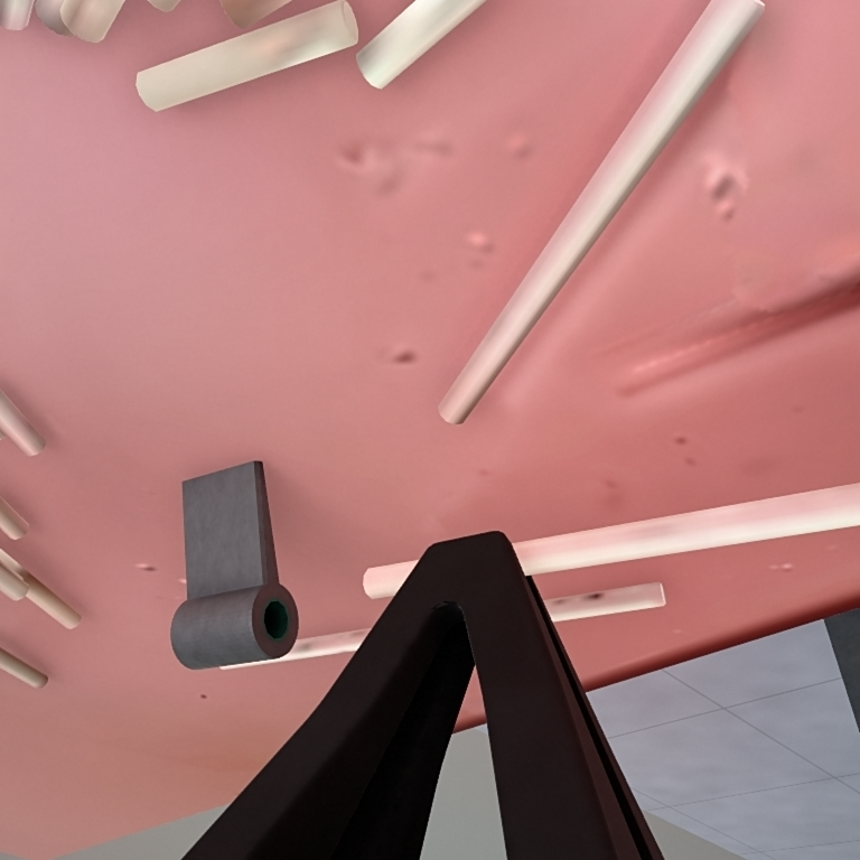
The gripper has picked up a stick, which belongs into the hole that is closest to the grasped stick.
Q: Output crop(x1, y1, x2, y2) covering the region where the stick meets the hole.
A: crop(180, 470, 470, 760)
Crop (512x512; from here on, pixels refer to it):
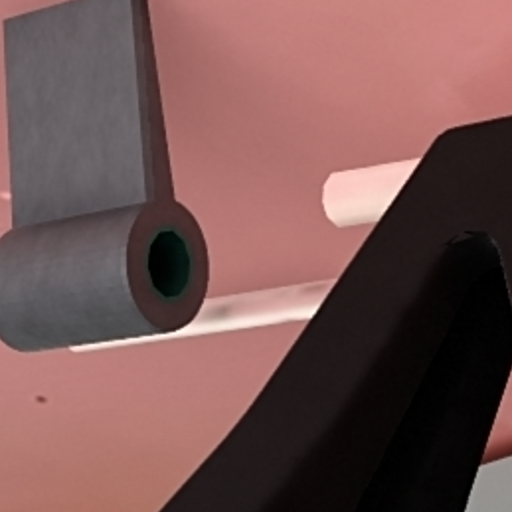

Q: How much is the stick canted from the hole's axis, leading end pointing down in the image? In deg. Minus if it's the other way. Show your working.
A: Leading end at (335, 200)
10 mm back along its center line: (418, 186)
If it were straight, that would be at (419, 185)
The difference has a component of 1.6 px down in the image
At about 10.05 px/mm, that's 1.6 / 10.05 = 0.2 mm
Its tail end leans asin(0.2 / 10) = 1° that way, so its leading end points up in the image
Answer: -1

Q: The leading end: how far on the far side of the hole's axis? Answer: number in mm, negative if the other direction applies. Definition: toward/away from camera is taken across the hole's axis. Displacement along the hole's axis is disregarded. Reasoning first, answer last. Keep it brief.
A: Leading end at (335, 200), hole at (169, 263)
Gap along the axis ≈ 24.3 mm
Pushed straight in, it lands at (152, 233)
Its miss has a component of 13.3 px closer to the camera
Scale that way ≈ 5.72 px/mm
Offset = 13.3 / 5.72 = 2.3 mm
Answer: -2.3

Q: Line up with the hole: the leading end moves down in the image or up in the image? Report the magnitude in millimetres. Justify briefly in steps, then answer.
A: Leading end at (335, 200), hole at (169, 263)
Gap along the axis ≈ 24.3 mm
Pushed straight in, it lands at (152, 233)
Its miss has a component of 32.4 px up in the image
Scale that way ≈ 9.03 px/mm
Offset = 32.4 / 9.03 = 3.6 mm
Answer: 3.6 mm down
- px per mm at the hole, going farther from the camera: 5.7
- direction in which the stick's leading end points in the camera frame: [-0.87, 0.23, 0.43]
